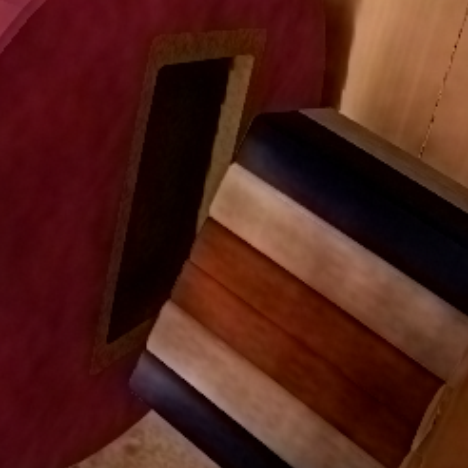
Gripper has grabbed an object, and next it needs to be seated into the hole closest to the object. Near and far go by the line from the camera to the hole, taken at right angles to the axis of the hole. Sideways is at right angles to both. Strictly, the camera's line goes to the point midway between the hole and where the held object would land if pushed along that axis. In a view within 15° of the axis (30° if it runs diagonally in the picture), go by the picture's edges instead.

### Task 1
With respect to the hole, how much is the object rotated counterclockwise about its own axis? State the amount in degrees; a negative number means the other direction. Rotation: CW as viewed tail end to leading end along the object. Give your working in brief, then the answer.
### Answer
Across its leading end, its midline runs from (174, 356) to (295, 107)
Matched to the hole, that would run from (184, 350) to (286, 108)
So it's rolled about 6° clockwise
Answer: -6

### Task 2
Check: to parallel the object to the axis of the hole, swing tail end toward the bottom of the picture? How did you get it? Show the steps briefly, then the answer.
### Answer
Leading end at (232, 237)
30 mm back along its center line: (359, 329)
If it were straight, that would be at (371, 303)
The difference has a component of 28.8 px toward the bottom of the picture
At about 5.85 px/mm, that's 28.8 / 5.85 = 4.9 mm
Its tail end leans asin(4.9 / 30) = 9° that way, so its leading end points toward the top of the picture
Answer: no

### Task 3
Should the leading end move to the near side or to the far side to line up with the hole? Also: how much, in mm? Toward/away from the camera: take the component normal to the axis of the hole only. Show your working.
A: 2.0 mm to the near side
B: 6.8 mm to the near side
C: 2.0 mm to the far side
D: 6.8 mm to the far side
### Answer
Leading end at (232, 237), hole at (184, 192)
Gap along the axis ≈ 17.8 mm
Pushed straight in, it lands at (159, 202)
Its miss has a component of 17.1 px to the near side
Scale that way ≈ 2.51 px/mm
Offset = 17.1 / 2.51 = 6.8 mm
Answer: D

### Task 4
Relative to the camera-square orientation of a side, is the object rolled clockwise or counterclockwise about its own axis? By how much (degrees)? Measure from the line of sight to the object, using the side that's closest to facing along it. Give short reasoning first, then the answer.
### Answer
Across its leading end, its midline runs from (174, 356) to (295, 107)
Square to the camera, that would run from (134, 370) to (319, 119)
So it's rolled about 29° counterclockwise
Answer: 29° counterclockwise
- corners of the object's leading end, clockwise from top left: (251, 110), (330, 104), (218, 330), (120, 389)
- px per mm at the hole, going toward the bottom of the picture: 4.9
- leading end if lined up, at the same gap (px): (254, 224)
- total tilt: 10°
